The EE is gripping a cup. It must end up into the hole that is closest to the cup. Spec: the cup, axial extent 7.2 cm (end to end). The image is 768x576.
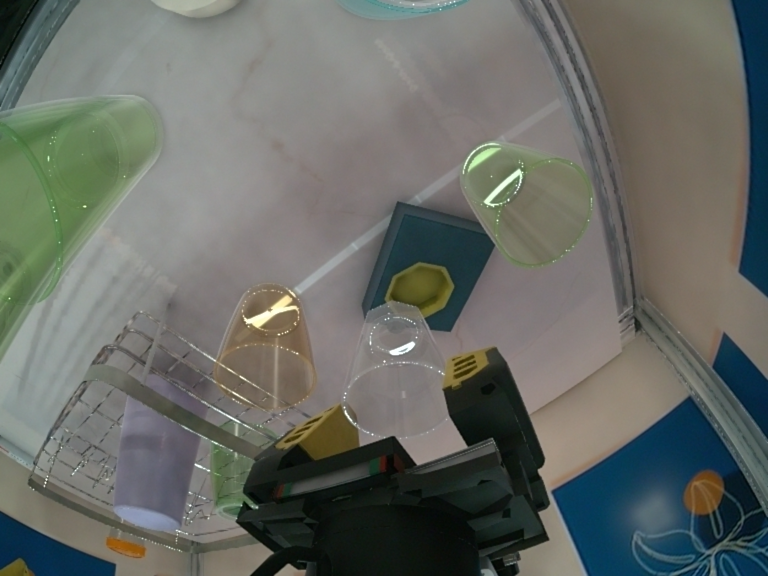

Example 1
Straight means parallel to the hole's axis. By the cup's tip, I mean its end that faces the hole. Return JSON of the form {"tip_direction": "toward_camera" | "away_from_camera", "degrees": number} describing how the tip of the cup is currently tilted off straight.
{"tip_direction": "away_from_camera", "degrees": 11}
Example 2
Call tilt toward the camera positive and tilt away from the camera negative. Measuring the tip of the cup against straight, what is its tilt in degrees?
-11°
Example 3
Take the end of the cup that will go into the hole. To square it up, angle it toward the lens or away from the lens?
Toward the lens
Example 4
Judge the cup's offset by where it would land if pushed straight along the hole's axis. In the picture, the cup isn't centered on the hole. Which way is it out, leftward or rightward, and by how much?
Leftward, 27.6 mm
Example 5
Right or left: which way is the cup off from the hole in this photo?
It's off to the left.
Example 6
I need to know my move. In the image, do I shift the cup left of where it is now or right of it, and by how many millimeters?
Right of it, 27.6 mm
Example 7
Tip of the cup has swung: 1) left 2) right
2
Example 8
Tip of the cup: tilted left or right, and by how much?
Right by 6°
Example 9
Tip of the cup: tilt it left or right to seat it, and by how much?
Left by 6°
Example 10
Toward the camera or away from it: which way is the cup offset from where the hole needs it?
Toward
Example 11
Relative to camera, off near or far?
Near
